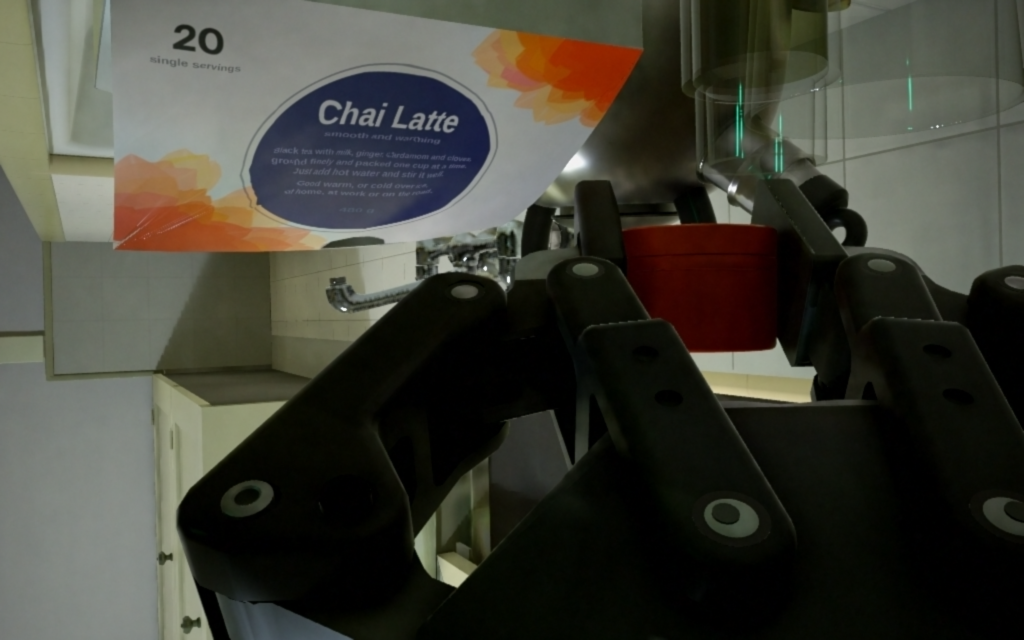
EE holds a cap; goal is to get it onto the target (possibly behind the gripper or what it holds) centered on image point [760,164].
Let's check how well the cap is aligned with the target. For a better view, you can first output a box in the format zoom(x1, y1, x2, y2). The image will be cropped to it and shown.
zoom(470, 0, 910, 440)
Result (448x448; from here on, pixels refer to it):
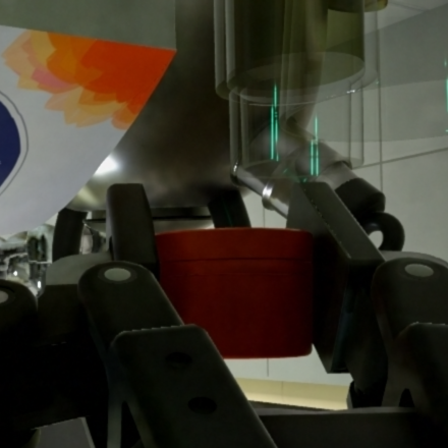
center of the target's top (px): [295, 167]
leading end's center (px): [224, 236]
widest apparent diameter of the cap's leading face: 171 px
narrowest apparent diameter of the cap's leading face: 16 px
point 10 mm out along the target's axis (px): [296, 216]
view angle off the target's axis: 81°
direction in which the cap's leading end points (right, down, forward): [-0.01, -1.00, -0.01]
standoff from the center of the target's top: 14.9 mm
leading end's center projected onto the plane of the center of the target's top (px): [223, 157]
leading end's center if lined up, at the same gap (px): [297, 240]

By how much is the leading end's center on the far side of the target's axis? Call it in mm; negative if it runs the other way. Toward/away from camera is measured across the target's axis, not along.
-17.2
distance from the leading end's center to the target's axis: 22.0 mm
